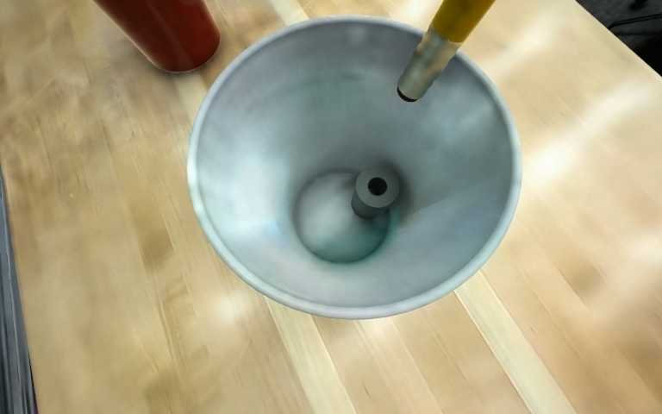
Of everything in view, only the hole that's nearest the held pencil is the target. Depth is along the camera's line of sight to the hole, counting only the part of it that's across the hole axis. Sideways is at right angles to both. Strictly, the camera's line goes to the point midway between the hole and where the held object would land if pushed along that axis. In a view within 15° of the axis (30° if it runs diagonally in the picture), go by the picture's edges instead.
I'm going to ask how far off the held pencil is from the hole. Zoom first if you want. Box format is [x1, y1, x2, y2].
[300, 0, 540, 240]
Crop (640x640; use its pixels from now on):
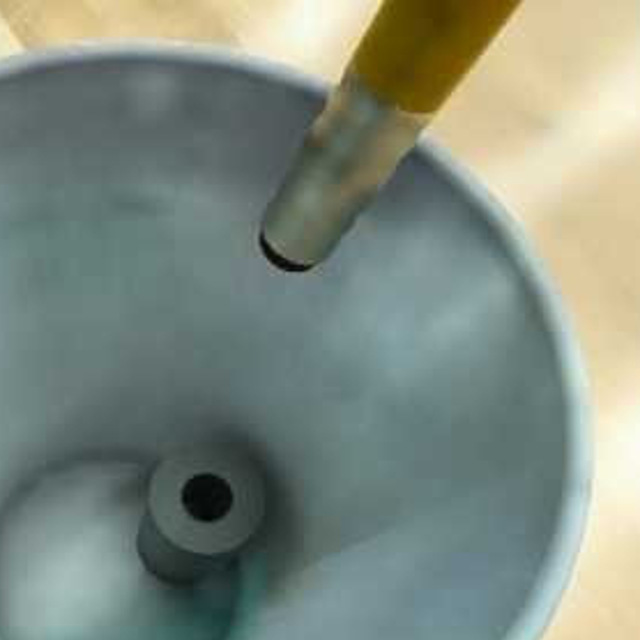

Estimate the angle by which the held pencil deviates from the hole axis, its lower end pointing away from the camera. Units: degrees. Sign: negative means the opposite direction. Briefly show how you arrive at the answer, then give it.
If it were straight, the held pencil would be seen about 44° from end-on
It's seen about 53° from end-on
Its back end leans 53 - 44 = 9° farther from the camera, so its lower end points closer to the camera
=> -9

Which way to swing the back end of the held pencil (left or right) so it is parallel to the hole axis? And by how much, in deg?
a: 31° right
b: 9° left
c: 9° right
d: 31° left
b

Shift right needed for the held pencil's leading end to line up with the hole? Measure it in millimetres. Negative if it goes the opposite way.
5.3

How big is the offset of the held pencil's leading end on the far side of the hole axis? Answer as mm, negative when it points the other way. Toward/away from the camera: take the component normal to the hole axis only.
-7.0
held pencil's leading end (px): x=285, y=250
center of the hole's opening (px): x=207, y=497
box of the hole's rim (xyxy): [181, 473, 232, 521]
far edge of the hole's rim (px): x=217, y=475
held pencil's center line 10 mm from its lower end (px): x=354, y=146
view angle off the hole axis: 22°
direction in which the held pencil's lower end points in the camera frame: [-0.18, 0.29, 0.94]
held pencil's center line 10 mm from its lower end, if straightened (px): x=328, y=151
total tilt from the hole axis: 13°
